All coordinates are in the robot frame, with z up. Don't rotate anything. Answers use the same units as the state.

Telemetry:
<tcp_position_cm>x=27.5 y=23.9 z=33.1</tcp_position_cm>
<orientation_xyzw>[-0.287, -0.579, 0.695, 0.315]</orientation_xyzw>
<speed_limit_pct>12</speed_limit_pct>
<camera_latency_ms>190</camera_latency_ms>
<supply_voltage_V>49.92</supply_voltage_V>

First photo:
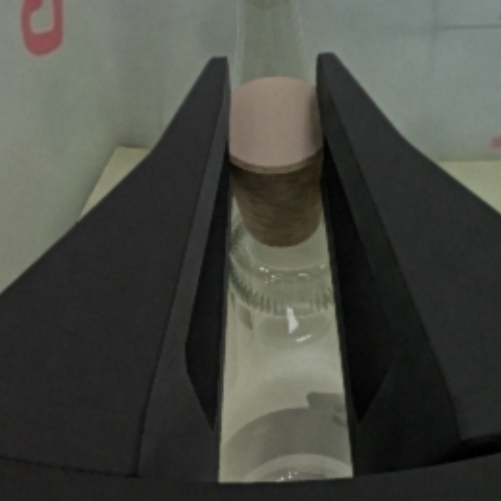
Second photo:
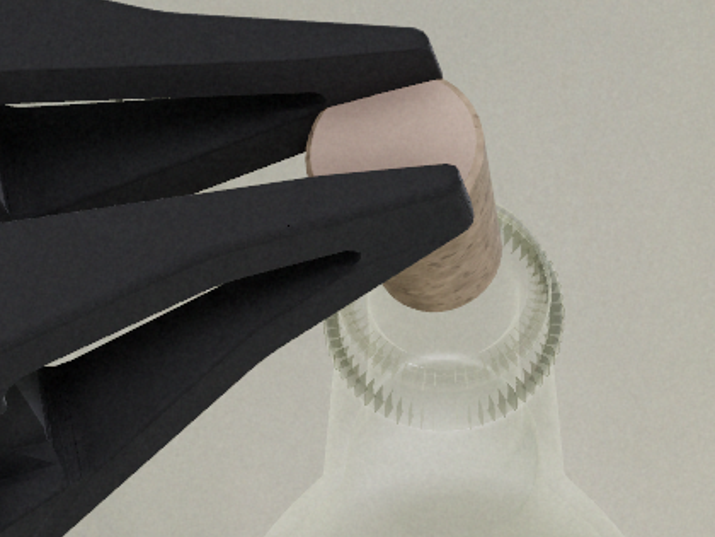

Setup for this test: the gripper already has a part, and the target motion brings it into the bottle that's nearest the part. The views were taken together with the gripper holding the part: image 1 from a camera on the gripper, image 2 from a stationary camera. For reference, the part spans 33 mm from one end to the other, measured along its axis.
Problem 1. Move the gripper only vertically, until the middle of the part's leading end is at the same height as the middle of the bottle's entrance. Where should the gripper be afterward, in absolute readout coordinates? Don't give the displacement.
x=27.5 y=23.9 z=32.6
